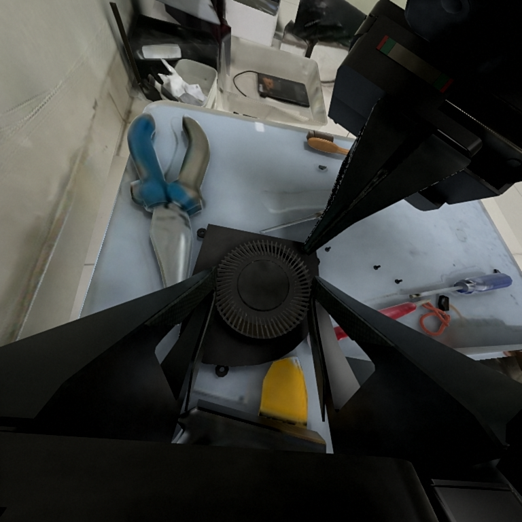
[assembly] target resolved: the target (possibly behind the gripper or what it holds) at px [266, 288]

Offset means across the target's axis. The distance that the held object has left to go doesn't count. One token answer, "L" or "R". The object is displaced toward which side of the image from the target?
L

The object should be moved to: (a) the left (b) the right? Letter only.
b

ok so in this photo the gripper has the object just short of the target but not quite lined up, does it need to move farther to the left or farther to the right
farther to the right

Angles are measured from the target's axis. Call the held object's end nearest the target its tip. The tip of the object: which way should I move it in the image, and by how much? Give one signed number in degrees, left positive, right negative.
9°

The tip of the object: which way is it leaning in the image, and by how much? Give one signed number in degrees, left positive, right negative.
-9°
